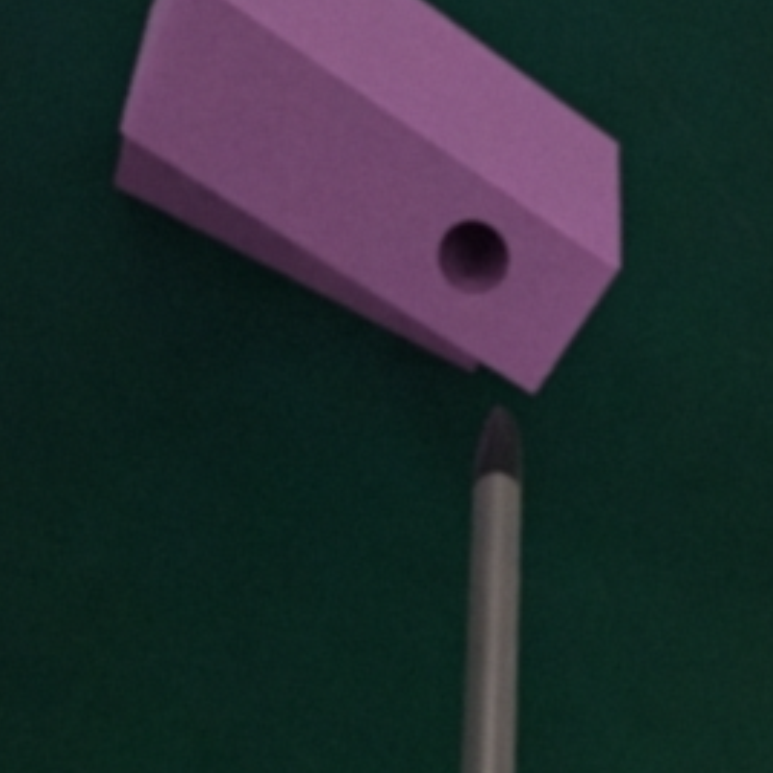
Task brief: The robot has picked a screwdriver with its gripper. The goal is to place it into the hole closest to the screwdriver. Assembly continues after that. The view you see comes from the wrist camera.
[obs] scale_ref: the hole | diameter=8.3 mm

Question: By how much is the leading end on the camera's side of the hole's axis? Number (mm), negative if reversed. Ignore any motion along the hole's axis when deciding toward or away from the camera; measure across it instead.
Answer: -0.2
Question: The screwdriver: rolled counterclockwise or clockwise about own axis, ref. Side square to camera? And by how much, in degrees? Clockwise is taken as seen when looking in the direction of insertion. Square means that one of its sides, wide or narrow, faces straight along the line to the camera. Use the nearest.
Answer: clockwise, 29.5°
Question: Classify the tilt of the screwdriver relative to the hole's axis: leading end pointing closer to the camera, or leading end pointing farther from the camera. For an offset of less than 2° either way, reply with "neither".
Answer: neither
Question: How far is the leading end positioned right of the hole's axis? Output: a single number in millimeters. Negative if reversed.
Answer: 3.8
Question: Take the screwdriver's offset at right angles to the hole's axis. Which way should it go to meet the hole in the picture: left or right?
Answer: Left
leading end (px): (499, 410)
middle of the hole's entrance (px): (473, 257)
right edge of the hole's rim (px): (509, 260)
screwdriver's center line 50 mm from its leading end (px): (484, 740)
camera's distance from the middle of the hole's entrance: 23.7 cm
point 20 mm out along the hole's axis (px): (467, 359)
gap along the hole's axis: 28.6 mm
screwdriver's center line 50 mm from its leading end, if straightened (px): (486, 734)
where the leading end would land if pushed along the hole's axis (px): (506, 261)
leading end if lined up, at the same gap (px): (464, 406)
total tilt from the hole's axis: 0.8°
